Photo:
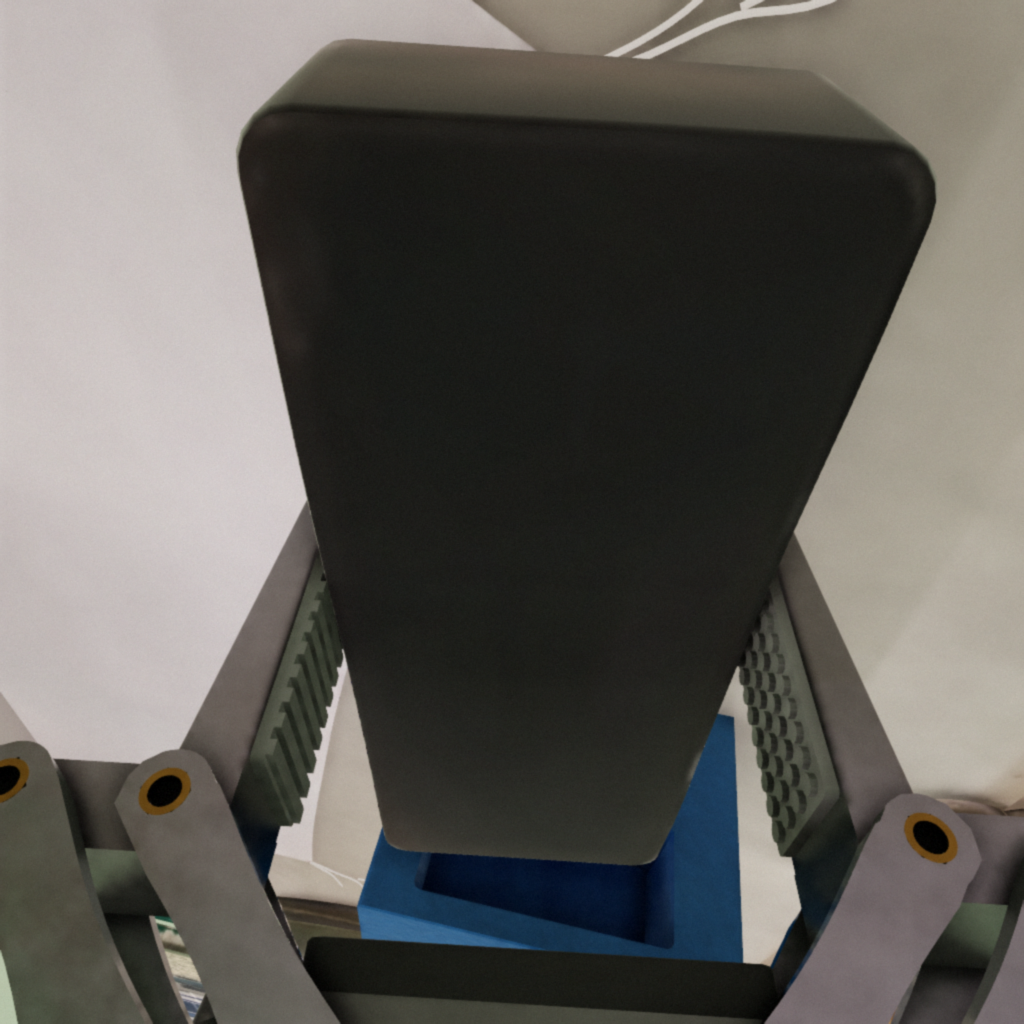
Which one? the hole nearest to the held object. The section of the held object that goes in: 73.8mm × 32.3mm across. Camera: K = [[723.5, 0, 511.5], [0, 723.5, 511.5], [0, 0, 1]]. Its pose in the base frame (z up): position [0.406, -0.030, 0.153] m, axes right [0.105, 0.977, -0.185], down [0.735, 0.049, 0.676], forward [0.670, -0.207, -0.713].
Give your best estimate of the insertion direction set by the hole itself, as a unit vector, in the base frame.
[0.98, -0.21, 0.00]
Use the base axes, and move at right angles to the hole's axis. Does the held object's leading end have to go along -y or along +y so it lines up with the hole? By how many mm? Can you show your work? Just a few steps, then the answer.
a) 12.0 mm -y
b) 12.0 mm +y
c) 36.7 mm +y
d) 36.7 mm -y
Move right ≈ 12.5 mm, along [0.21, 0.97, 0.14]
Move to the far side ≈ -1.2 mm, along [0.03, 0.14, -0.99]
y: 12.5 × 0.97 + -1.2 × 0.14 = 12.0 mm
Answer: b
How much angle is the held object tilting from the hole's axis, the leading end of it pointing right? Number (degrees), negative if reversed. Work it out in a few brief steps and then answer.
Leading end at [522, 803]
50 mm back along its center line: [531, 710]
If it were straight, that would be at [545, 714]
The difference has a component of 14.9 px left
At about 4.2 px/mm, that's 14.9 / 4.2 = 3.5 mm
Its rear end leans asin(3.5 / 50) = 4° that way, so its leading end points right
Answer: +4
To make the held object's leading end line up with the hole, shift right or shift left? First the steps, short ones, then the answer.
Leading end at [522, 803], hole at [550, 856]
Gap along the axis ≈ 24.7 mm
Pushed straight in, it lands at [513, 837]
Its miss has a component of 41.0 px left
Scale that way ≈ 3.28 px/mm
Offset = 41.0 / 3.28 = 12.5 mm
Answer: Right
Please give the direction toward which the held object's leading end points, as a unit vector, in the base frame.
[0.99, -0.14, 0.01]
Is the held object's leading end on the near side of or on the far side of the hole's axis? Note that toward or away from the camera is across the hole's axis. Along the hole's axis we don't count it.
Far side
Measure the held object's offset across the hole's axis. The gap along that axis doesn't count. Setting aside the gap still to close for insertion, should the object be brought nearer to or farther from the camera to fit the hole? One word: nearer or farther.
nearer
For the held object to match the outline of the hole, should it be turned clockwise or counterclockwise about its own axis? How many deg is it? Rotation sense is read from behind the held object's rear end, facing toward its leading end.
Clockwise, 8°
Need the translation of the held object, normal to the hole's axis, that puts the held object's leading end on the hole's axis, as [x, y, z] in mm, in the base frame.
[2.5, 11.9, 2.9]
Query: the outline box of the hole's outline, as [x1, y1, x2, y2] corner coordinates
[412, 773, 676, 950]
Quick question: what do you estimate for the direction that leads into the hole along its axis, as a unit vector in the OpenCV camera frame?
[-0.10, 0.71, 0.70]
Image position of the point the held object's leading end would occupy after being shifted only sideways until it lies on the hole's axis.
[562, 823]
